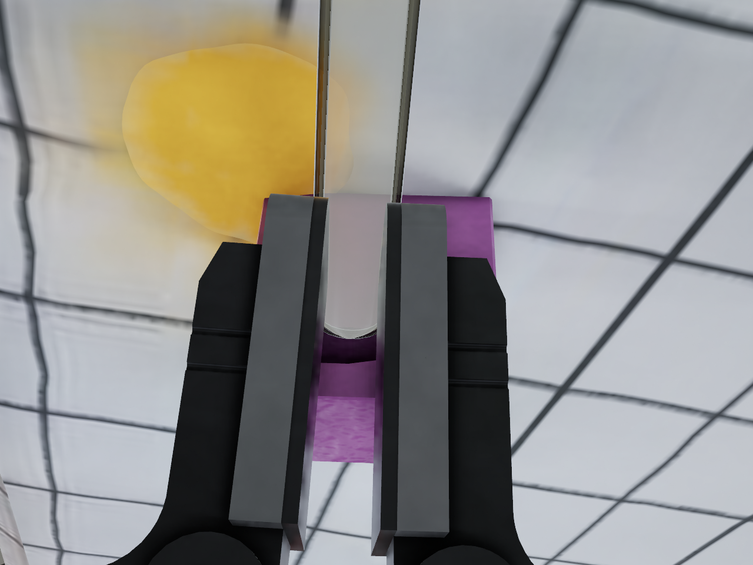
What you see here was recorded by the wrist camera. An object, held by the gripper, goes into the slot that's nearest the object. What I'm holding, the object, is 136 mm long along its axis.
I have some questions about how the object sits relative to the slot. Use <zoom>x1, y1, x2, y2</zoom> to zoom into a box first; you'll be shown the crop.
<zoom>220, 170, 460, 410</zoom>
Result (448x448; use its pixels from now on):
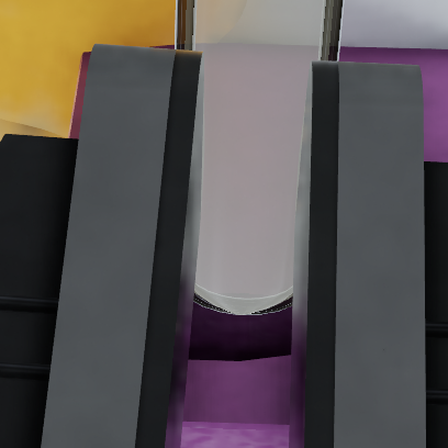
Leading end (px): x=240, y=312
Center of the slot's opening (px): x=215, y=326
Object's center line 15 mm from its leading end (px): x=248, y=191
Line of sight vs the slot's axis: 34°
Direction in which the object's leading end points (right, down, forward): [-0.06, 0.62, 0.79]
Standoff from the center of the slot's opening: 2 mm
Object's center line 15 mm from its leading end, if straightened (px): x=234, y=191
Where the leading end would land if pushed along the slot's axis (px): x=241, y=330
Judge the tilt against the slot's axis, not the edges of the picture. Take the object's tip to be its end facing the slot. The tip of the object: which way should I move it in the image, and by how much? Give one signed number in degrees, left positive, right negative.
-4°
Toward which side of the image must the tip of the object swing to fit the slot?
Right
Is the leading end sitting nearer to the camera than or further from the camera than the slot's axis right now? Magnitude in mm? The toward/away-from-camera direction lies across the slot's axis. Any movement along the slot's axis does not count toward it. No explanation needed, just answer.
Nearer, 1 mm
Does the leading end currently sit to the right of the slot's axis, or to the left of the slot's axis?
Right
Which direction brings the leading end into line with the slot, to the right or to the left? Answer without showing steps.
Left
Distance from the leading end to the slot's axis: 2 mm
